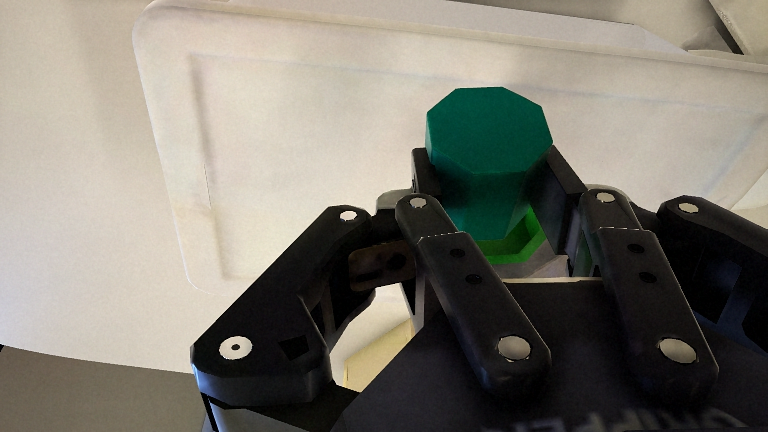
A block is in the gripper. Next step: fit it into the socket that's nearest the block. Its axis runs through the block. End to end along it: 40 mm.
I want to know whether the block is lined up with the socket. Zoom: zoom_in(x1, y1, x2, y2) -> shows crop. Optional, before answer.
zoom_in(300, 40, 600, 340)
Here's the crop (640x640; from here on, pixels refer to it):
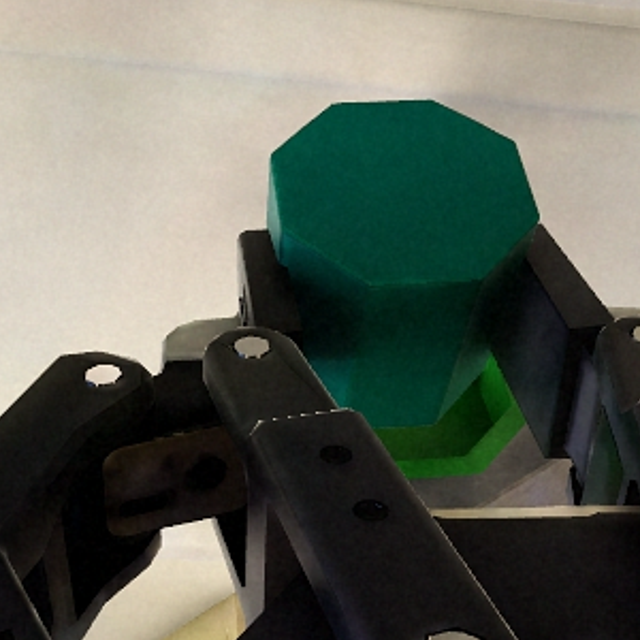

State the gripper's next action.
Swing the block's tail end 4° left and 11° away from the camera, pivoting on its leading end. Move the block 6 mm right and 3 mm away from the camera. Then slide it straight in.

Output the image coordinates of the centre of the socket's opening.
(396, 381)

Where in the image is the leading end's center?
(369, 340)

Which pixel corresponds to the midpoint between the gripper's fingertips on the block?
(382, 275)

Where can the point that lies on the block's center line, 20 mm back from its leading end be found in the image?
(384, 268)

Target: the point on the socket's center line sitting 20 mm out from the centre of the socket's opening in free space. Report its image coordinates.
(406, 300)

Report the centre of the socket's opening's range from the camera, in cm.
19.9 cm

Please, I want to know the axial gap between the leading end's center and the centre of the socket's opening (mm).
12 mm

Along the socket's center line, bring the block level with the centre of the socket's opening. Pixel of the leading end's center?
(364, 389)
